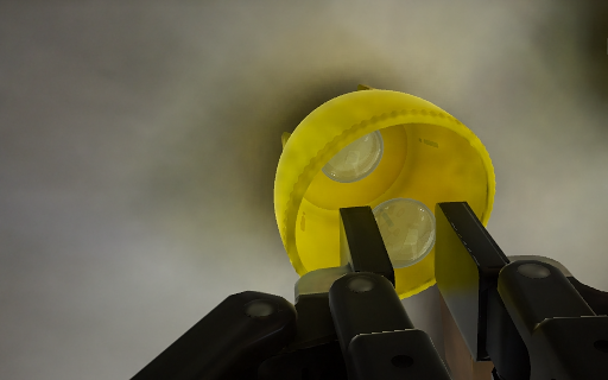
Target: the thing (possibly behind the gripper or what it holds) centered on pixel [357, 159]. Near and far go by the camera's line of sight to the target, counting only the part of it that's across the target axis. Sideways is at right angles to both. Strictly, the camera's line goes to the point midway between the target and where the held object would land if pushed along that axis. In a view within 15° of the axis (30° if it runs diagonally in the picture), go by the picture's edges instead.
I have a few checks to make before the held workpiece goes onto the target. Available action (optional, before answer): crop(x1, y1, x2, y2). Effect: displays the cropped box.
crop(310, 110, 490, 290)
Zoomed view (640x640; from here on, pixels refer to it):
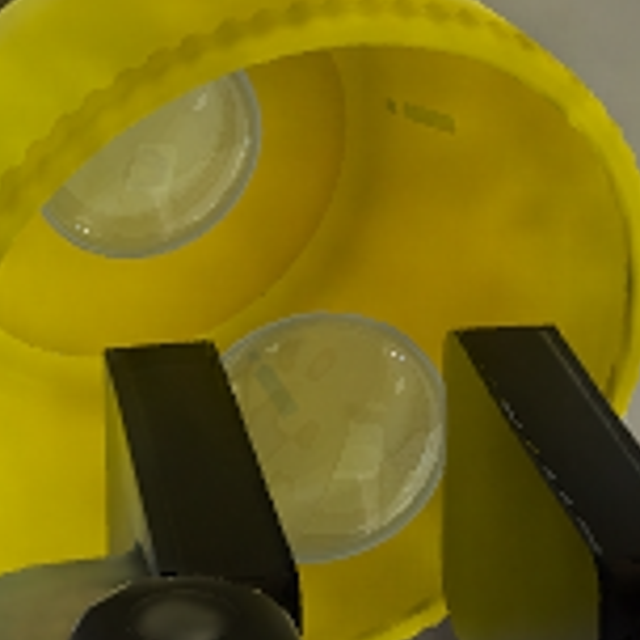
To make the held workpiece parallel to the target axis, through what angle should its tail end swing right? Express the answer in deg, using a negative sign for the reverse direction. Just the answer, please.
+12
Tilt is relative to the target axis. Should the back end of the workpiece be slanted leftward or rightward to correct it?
It should be slanted rightward.
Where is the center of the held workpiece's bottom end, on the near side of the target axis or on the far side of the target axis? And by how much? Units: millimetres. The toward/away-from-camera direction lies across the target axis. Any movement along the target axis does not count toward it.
far side, 1.6 mm
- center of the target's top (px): (166, 174)
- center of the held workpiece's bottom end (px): (308, 417)
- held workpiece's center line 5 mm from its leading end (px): (322, 461)
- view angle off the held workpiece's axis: 39°
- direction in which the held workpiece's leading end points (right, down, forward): [-0.08, -0.56, 0.82]
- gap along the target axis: 31.1 mm
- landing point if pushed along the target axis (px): (153, 205)
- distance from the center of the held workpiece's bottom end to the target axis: 2.8 mm
